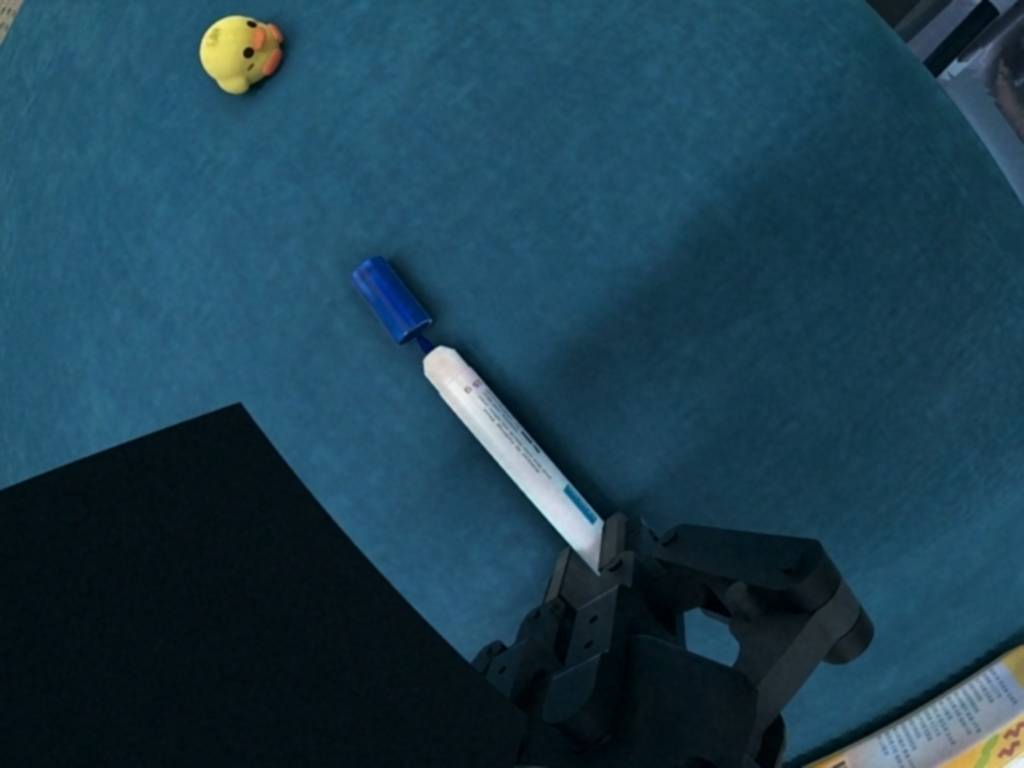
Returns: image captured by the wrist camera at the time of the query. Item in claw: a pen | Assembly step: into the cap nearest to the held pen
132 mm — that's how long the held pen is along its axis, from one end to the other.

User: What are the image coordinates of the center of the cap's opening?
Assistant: (414, 333)
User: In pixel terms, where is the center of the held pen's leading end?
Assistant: (417, 336)
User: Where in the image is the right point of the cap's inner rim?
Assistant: (430, 321)
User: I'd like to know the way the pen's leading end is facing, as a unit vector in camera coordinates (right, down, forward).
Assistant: [-0.65, -0.76, 0.02]
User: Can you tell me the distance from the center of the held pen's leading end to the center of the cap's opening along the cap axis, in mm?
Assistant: 1.8 mm
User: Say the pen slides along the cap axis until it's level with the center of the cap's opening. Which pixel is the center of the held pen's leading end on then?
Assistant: (414, 331)
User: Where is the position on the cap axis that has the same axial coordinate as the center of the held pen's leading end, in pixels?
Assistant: (417, 337)
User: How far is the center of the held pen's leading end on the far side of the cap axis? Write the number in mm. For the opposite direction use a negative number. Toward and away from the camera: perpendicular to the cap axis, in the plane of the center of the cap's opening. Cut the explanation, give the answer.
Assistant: -1.9
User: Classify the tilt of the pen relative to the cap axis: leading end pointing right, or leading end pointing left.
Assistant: Left
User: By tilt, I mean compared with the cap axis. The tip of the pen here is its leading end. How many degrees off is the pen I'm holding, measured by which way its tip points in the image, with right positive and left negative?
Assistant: -3°
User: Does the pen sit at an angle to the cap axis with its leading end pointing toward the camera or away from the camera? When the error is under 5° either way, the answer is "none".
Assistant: none
